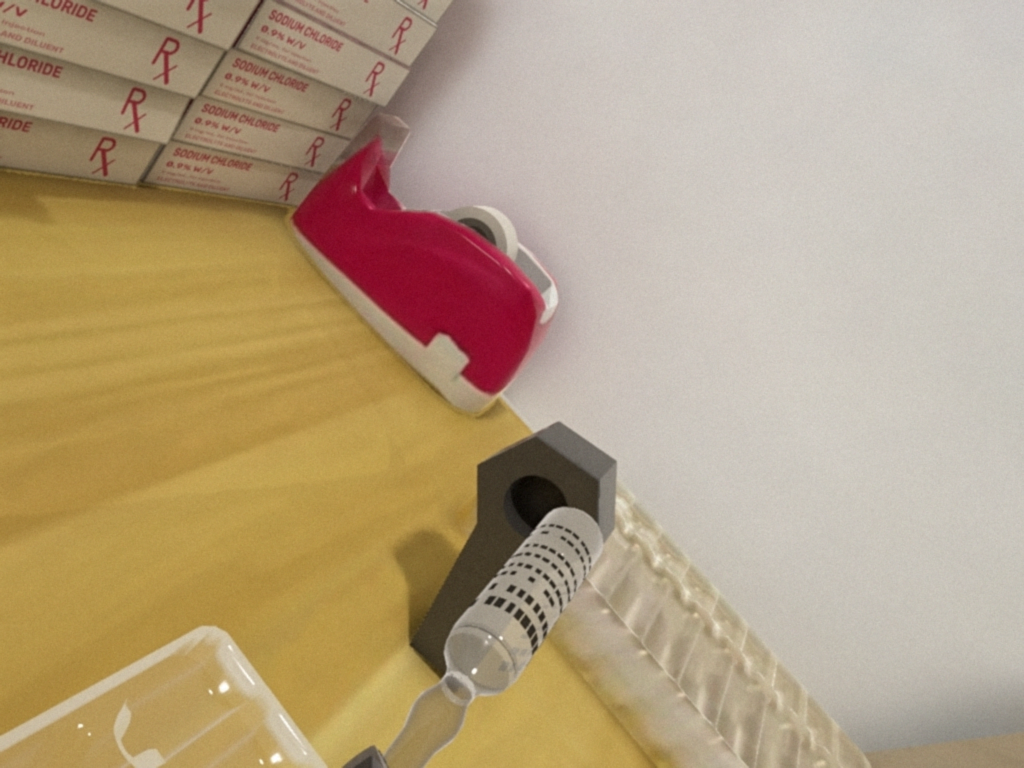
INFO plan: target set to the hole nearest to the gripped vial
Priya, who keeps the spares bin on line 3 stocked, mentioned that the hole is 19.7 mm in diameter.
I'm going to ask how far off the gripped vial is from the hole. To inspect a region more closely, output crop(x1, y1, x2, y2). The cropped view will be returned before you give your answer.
crop(420, 390, 700, 670)
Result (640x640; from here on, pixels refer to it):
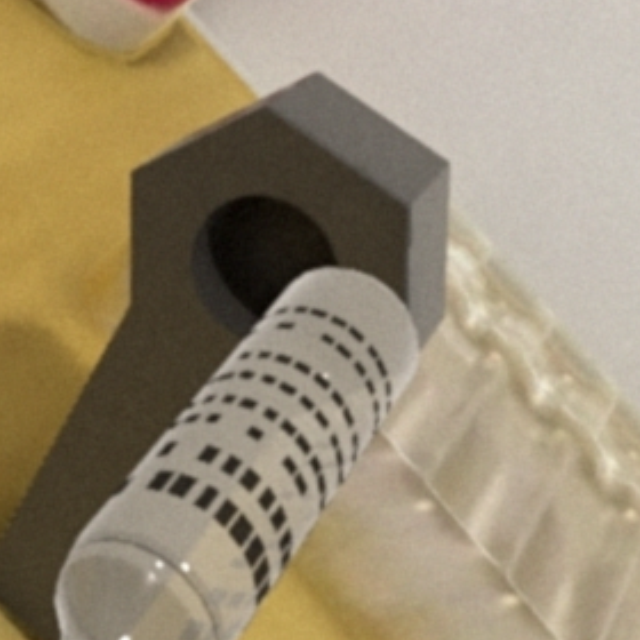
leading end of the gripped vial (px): (353, 328)
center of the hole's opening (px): (263, 271)
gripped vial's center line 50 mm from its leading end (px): (148, 600)
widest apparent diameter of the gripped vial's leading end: 152 px
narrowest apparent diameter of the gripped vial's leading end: 114 px
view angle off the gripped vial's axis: 40 degrees
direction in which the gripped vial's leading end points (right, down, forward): [0.46, -0.36, 0.81]
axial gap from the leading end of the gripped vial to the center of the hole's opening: 7.9 mm
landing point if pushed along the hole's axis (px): (371, 306)

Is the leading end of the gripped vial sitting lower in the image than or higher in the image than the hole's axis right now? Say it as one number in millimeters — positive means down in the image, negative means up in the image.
2.8

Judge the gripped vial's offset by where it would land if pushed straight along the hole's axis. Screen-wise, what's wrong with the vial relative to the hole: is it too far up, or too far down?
It's too far down on the screen.

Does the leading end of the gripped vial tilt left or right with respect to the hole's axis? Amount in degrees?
right, 7 degrees

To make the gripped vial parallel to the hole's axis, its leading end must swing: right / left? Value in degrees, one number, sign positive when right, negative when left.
-7

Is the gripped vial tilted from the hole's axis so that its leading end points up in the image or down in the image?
up
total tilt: 14 degrees
